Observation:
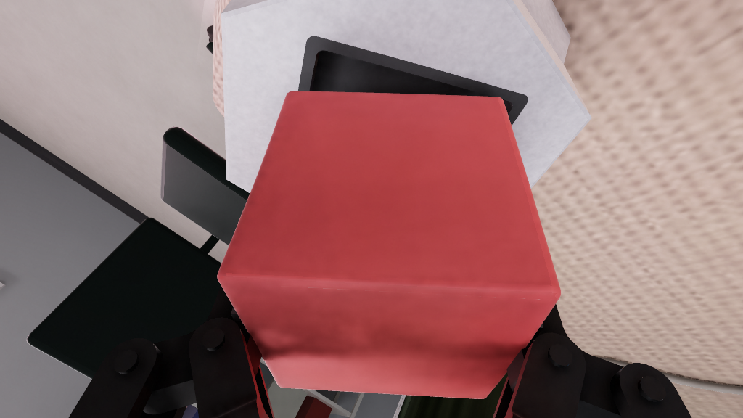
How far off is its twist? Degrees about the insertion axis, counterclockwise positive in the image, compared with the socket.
+15

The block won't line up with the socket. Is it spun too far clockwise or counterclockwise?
It's spun 15° too far counterclockwise.

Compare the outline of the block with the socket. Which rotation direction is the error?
Counterclockwise

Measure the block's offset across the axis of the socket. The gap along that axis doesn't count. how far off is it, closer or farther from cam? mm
closer, 6 mm

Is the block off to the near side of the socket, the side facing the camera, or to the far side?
near

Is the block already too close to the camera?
Yes
